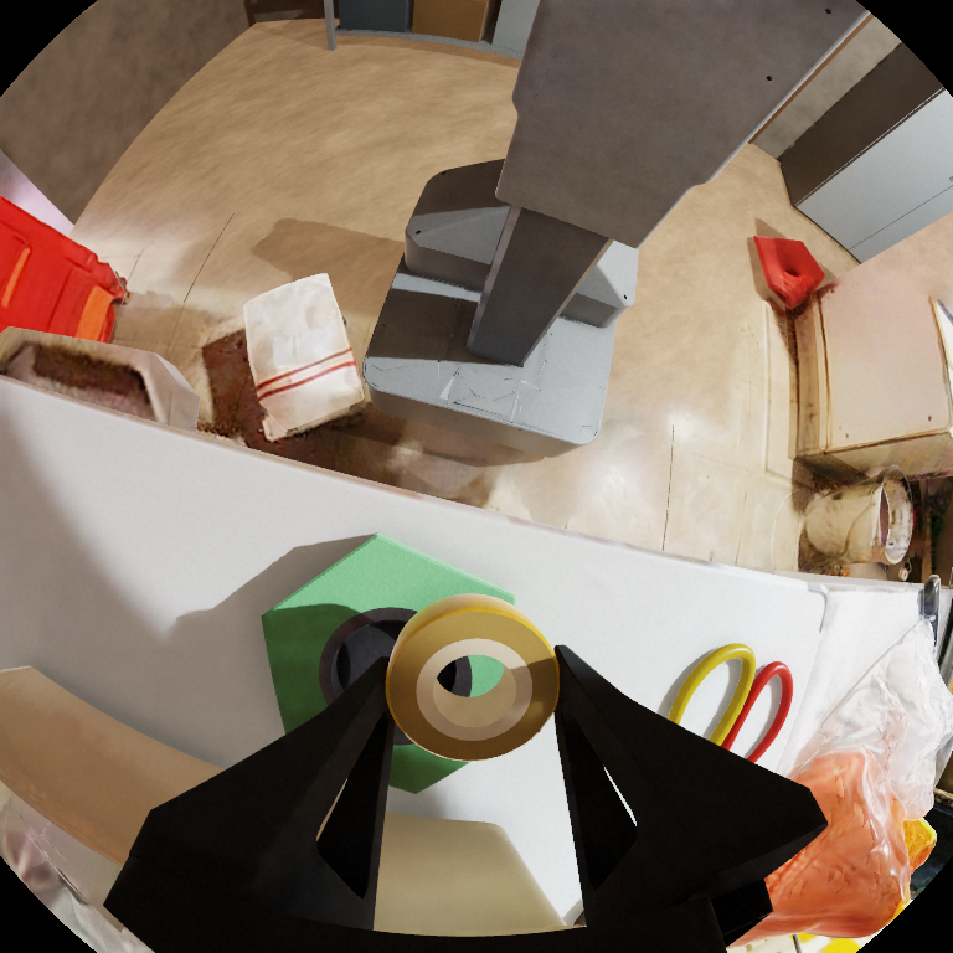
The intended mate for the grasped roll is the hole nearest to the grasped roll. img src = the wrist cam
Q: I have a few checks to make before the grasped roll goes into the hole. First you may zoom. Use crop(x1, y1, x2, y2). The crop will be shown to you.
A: crop(250, 500, 630, 880)
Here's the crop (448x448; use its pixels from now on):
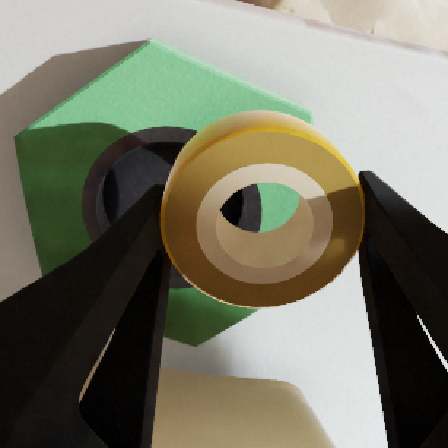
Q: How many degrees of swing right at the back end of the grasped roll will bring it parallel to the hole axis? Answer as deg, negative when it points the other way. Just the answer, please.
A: 3.1
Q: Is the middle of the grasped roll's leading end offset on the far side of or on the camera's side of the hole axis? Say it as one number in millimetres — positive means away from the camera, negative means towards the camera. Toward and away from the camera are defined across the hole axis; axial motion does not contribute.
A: -13.8
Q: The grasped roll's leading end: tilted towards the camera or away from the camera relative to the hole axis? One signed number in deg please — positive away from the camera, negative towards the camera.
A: -0.3
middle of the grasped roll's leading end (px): x=258, y=195
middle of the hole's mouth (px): x=171, y=213
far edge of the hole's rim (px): x=179, y=277
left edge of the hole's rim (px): x=96, y=215
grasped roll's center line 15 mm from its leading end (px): x=263, y=220
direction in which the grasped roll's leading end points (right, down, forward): [-0.09, 0.08, 0.99]
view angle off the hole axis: 22.7 degrees
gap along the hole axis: 26.7 mm
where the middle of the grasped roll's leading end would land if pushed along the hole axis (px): x=246, y=164
